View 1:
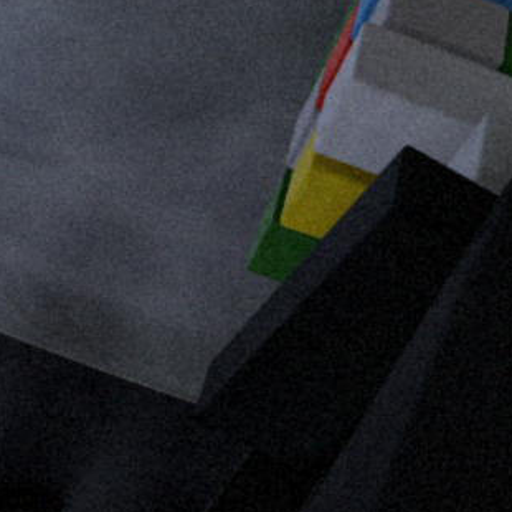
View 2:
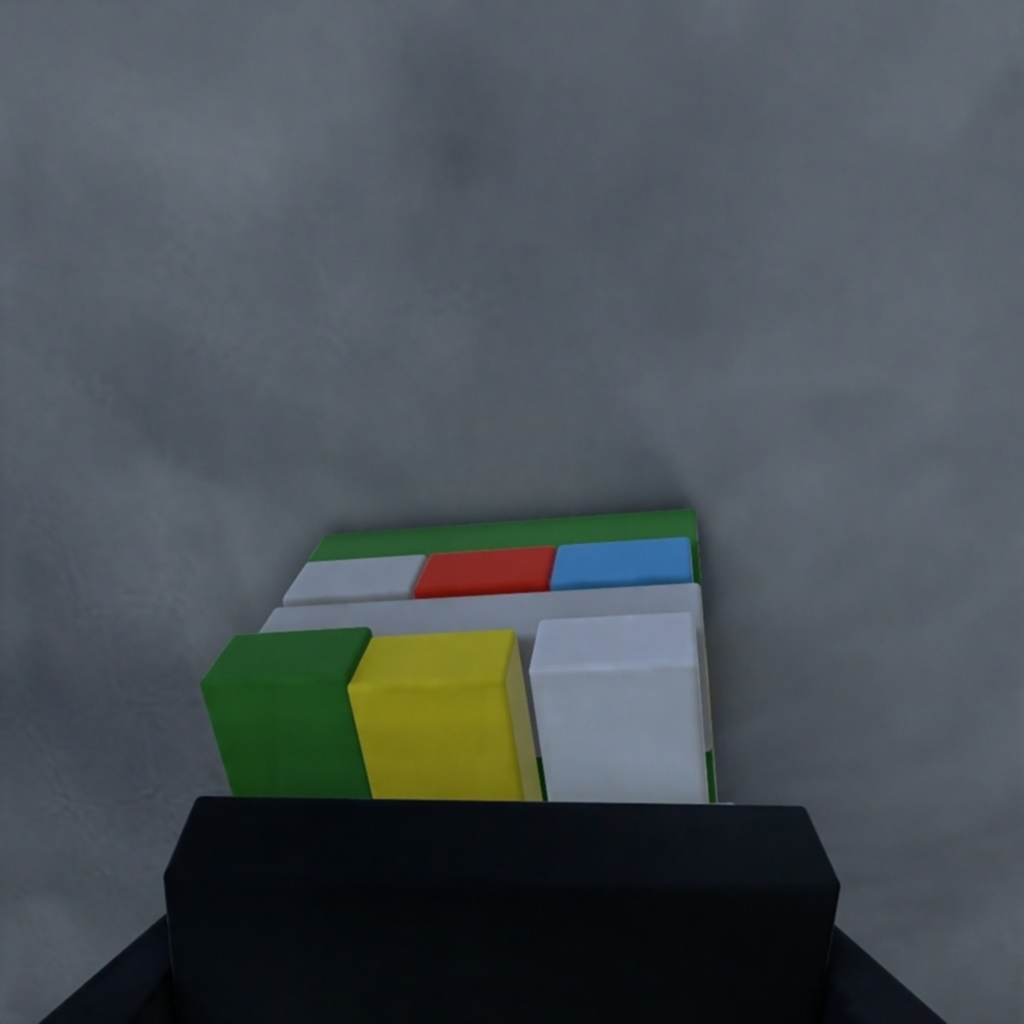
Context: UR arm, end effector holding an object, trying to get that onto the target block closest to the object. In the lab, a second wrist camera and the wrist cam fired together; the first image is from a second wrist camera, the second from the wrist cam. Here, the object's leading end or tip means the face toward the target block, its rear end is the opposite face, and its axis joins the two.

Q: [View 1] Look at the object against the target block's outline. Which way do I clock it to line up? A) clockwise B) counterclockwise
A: B
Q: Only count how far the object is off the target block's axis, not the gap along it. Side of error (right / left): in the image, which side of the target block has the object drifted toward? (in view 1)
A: Right
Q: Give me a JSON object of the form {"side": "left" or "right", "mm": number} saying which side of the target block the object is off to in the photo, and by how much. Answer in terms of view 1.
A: {"side": "right", "mm": 3.0}
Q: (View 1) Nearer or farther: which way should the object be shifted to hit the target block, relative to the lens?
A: Farther
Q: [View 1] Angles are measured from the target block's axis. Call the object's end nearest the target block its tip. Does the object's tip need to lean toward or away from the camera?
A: It needs to lean toward the camera.
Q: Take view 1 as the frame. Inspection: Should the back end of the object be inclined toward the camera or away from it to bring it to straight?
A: The back end should be inclined 9° away from the camera.
